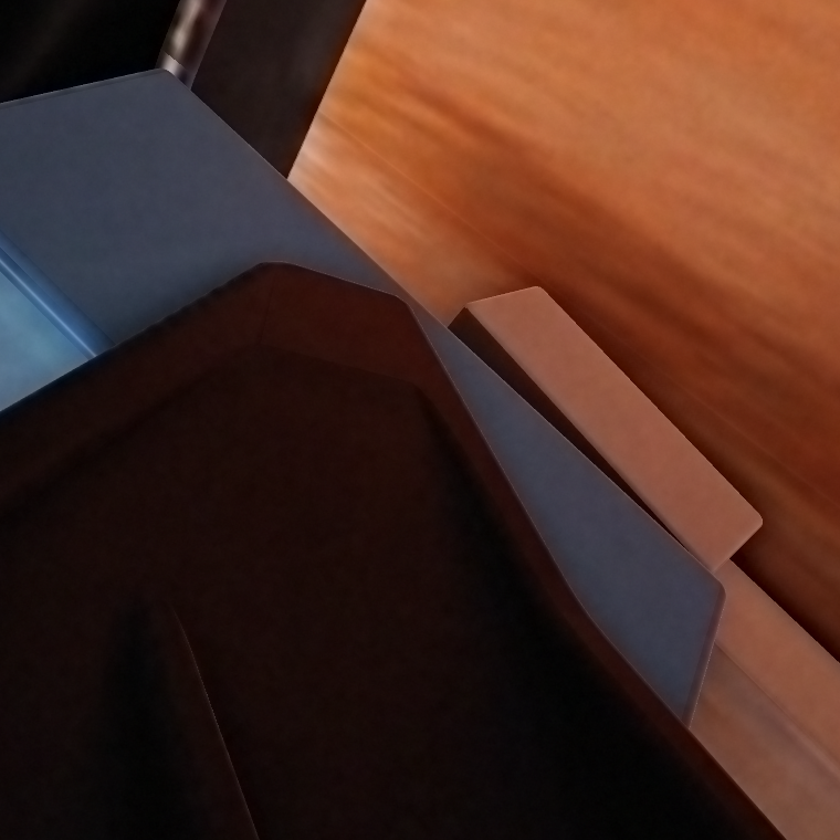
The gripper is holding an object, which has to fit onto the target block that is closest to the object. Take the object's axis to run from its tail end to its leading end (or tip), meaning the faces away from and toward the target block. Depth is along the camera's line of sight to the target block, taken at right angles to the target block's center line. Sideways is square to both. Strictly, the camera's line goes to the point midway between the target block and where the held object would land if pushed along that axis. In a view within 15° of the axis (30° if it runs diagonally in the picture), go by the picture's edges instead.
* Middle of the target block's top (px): [477, 532]
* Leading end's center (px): [343, 416]
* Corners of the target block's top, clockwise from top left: [462, 297], [719, 576], [492, 755], [299, 499]
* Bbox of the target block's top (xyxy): [299, 297, 719, 755]
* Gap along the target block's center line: 8.7 mm
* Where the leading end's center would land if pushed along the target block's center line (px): [401, 395]

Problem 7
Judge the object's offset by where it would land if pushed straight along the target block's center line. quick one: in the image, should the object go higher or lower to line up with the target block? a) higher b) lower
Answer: b

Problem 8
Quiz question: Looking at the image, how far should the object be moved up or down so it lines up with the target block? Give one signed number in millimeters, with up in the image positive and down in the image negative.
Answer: -13.9 mm

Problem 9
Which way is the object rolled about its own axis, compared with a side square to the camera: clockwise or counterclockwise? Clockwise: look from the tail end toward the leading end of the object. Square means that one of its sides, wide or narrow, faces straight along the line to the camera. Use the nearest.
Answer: Counterclockwise

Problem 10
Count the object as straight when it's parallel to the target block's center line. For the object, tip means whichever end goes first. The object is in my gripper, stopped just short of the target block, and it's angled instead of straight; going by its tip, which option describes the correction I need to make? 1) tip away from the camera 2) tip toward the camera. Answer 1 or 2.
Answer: 2

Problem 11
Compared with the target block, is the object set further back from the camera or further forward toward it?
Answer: Further back

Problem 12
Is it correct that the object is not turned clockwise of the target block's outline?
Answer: No

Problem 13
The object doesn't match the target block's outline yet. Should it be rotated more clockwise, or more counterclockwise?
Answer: It should be rotated more counterclockwise.

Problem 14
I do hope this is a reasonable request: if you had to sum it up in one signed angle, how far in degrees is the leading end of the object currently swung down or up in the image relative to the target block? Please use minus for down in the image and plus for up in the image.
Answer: +14°
